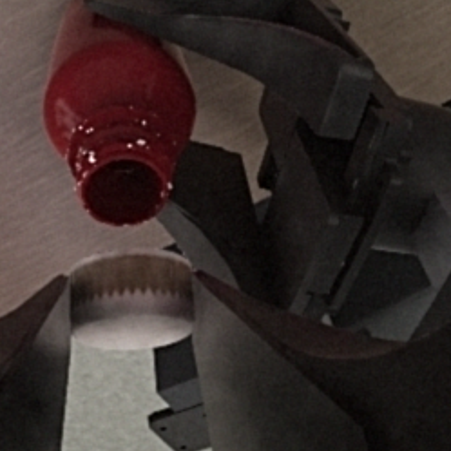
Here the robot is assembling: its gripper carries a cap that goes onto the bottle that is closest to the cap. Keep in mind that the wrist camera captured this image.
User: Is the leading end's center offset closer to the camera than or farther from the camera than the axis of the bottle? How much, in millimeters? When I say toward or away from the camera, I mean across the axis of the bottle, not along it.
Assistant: 5.2 mm farther
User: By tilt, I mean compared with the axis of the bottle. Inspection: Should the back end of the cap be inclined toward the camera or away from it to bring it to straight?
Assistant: The back end should be inclined 24° toward the camera.
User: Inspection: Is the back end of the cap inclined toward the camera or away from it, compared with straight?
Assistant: The back end is inclined 24° away from the camera.
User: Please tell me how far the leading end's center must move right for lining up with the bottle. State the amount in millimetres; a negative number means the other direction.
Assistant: -0.2
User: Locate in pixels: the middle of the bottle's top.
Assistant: (124,192)
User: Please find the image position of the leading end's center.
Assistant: (130,274)
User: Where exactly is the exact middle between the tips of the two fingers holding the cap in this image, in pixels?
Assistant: (125,286)
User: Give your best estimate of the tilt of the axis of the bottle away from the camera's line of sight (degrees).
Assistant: 35
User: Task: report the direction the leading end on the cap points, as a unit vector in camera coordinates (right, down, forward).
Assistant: [-0.03, -0.83, 0.56]
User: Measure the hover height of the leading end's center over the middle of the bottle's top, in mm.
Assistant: 27.3
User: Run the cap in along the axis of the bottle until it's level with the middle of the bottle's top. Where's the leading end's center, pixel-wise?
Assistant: (126,208)
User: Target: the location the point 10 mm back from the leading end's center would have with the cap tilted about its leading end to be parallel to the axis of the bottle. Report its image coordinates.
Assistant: (131,303)
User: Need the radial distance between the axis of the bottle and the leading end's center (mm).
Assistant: 5.2
